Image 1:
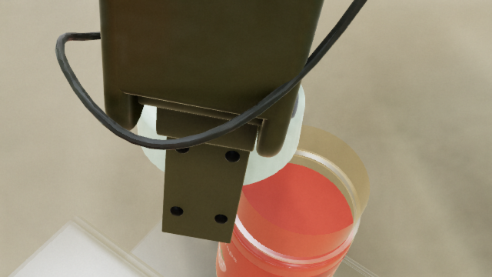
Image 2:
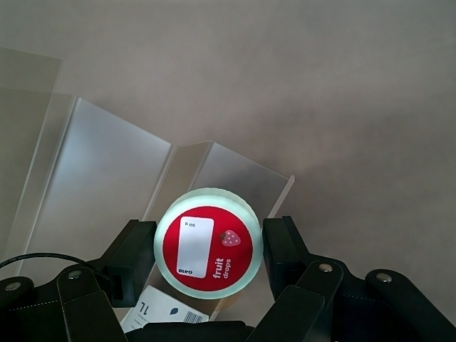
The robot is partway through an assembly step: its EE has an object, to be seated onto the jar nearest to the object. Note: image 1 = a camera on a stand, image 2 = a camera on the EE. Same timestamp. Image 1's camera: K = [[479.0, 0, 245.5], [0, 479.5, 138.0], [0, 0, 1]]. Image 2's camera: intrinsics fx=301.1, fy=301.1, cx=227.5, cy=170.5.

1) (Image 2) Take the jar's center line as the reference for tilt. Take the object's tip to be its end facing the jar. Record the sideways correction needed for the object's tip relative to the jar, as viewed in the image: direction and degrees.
Right, 5°

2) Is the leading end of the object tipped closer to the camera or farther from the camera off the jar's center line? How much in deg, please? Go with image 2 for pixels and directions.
farther, 7 deg

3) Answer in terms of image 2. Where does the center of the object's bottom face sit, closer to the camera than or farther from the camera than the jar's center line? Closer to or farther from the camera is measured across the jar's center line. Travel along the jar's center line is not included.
closer
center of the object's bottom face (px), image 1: (219, 128)
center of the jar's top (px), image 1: (304, 174)
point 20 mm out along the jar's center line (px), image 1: (317, 138)
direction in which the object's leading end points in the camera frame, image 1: [-0.07, 0.74, 0.67]
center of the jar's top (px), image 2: (205, 278)
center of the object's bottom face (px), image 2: (210, 236)
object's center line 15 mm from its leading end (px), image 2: (208, 247)
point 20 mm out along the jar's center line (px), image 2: (198, 299)
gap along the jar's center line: 9 mm
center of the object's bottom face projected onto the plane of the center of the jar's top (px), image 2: (213, 229)
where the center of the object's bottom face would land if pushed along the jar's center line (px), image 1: (217, 145)
